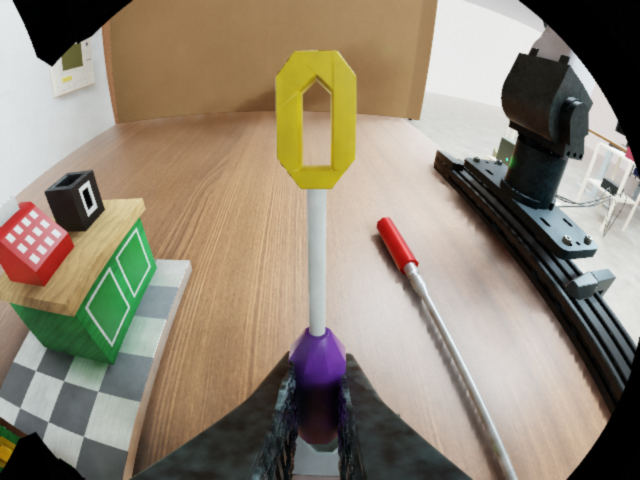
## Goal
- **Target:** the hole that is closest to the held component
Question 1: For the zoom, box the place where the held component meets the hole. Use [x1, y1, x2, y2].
[190, 260, 410, 480]
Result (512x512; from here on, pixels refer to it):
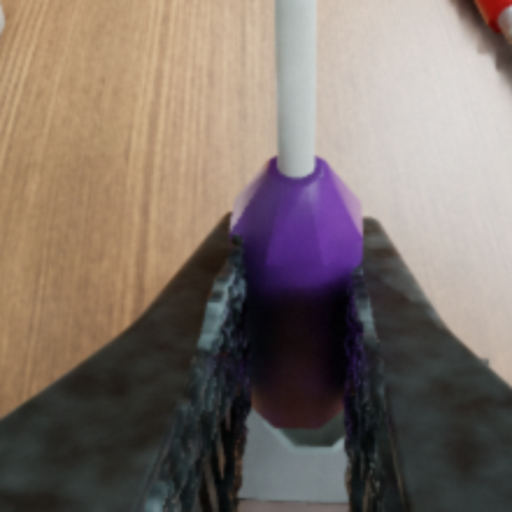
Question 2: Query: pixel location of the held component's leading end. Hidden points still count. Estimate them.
(298, 394)
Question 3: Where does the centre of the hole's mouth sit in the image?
(314, 407)
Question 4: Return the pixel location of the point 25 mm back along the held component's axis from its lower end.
(297, 291)
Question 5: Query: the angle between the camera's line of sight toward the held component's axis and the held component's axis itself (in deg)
32
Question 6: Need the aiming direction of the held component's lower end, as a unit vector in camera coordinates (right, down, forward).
[0.00, 0.93, 0.36]
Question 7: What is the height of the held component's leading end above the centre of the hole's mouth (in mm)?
31.5
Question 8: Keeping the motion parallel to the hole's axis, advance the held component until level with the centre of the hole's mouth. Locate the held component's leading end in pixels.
(290, 438)
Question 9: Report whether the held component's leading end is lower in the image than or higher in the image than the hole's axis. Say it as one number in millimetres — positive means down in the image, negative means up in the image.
6.6
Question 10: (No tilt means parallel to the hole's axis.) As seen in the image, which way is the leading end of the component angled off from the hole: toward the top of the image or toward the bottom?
bottom
